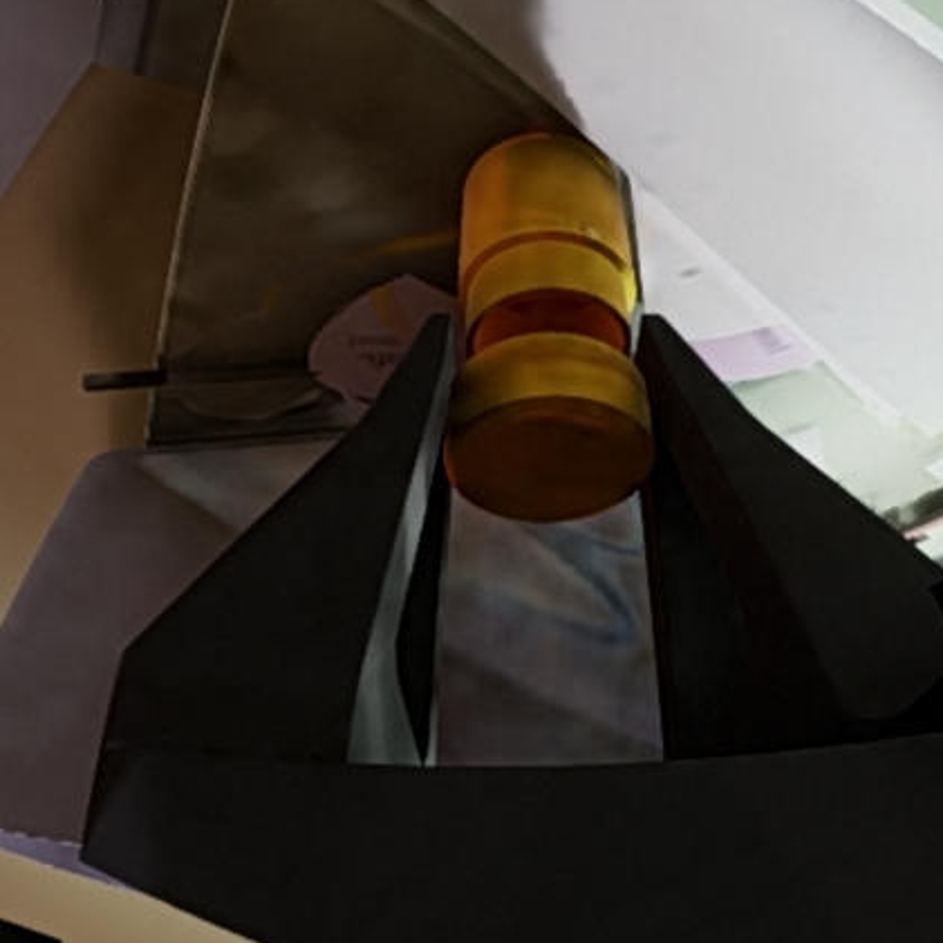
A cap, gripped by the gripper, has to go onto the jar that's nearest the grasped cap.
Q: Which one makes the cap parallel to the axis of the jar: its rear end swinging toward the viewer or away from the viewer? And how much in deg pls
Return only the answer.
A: Away, 4°

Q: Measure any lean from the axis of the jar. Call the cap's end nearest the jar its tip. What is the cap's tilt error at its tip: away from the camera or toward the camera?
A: The tip is off by 4° away from the camera.

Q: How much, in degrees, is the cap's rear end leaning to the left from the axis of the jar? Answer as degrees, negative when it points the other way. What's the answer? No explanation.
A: -1

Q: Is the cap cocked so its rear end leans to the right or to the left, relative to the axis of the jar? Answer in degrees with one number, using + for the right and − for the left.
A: 1

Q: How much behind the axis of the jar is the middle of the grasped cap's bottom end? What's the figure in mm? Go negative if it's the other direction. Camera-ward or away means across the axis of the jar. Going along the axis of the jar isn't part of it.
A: 2.6

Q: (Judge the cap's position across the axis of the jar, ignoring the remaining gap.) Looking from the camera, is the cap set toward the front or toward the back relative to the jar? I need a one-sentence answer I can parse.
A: It is set toward the back.

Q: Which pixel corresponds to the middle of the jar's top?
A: (549, 347)

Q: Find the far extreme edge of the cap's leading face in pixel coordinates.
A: (549, 466)

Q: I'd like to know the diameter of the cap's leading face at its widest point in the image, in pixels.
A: 200 px

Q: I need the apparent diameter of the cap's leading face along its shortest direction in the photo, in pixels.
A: 133 px

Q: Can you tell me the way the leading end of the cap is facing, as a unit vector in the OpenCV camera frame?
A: [-0.02, -0.71, 0.70]

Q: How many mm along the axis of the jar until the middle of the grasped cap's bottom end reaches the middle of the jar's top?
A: 8.8 mm

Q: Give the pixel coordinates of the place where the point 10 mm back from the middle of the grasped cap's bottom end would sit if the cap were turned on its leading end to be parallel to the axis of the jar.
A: (549, 463)

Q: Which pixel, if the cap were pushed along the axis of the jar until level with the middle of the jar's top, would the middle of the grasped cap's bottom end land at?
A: (545, 358)
